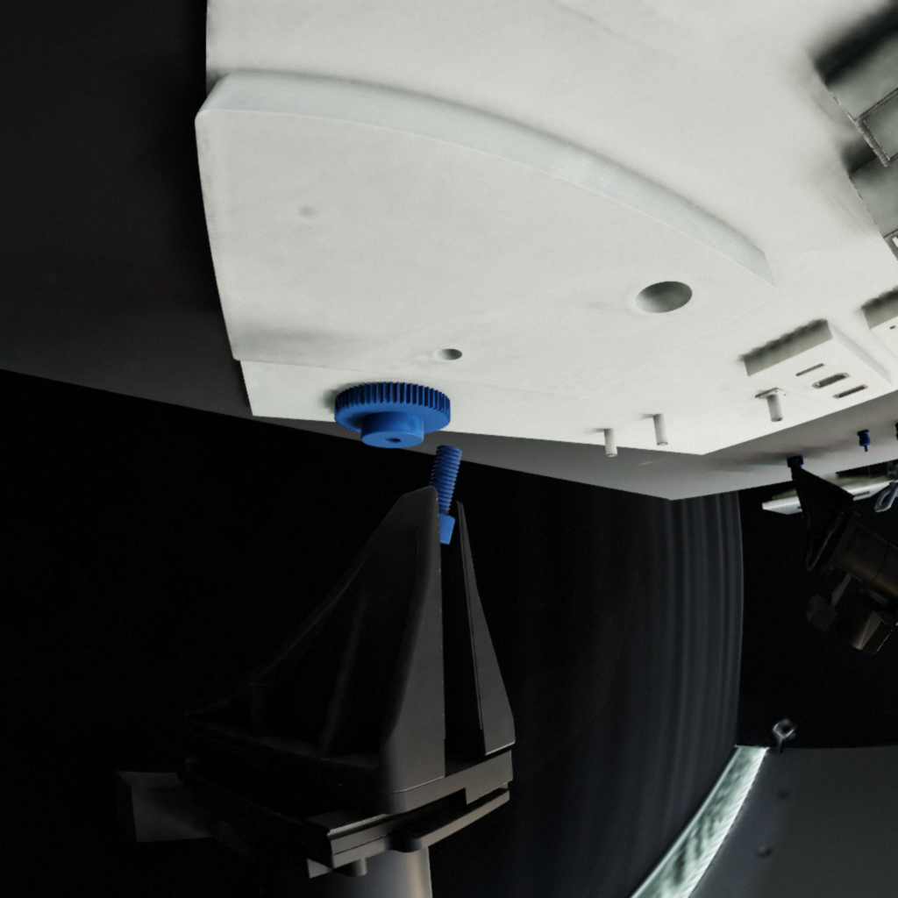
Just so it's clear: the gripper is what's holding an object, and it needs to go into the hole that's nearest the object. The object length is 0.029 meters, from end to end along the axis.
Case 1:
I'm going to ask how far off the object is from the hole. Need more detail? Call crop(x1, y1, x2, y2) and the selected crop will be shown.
crop(310, 270, 550, 510)
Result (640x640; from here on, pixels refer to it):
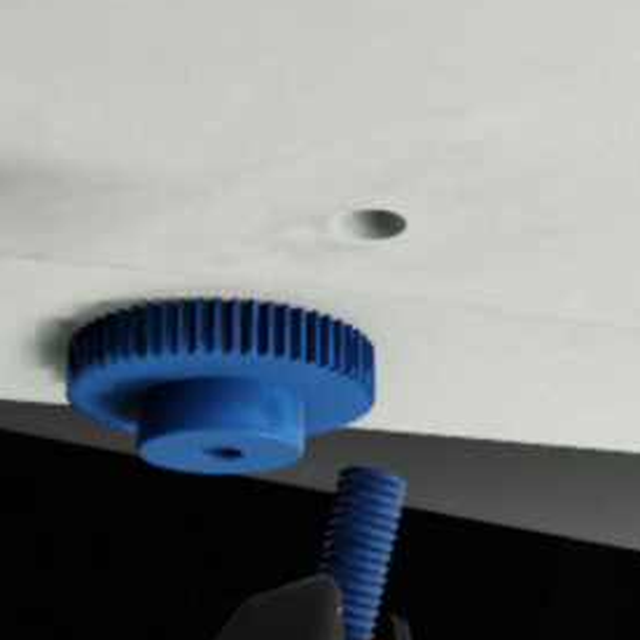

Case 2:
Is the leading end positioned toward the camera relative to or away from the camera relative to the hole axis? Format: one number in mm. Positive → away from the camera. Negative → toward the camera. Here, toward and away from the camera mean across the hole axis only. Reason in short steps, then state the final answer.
Leading end at (373, 477), hole at (371, 226)
Gap along the axis ≈ 34.6 mm
Pushed straight in, it lands at (369, 209)
Its miss has a component of 16.8 px toward the camera
Scale that way ≈ 3.46 px/mm
Offset = 16.8 / 3.46 = 4.9 mm
=> -4.9

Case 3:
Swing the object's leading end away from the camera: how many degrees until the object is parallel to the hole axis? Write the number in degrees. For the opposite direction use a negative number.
0

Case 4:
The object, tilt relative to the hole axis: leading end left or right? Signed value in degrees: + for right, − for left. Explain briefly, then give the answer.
Leading end at (373, 477)
10 mm back along its center line: (354, 560)
If it were straight, that would be at (375, 562)
The difference has a component of 21.0 px left
At about 8.74 px/mm, that's 21.0 / 8.74 = 2.4 mm
Its tail end leans asin(2.4 / 10) = 14° that way, so its leading end points right
=> 14
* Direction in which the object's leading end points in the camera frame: [0.23, -0.95, 0.23]
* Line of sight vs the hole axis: 64°
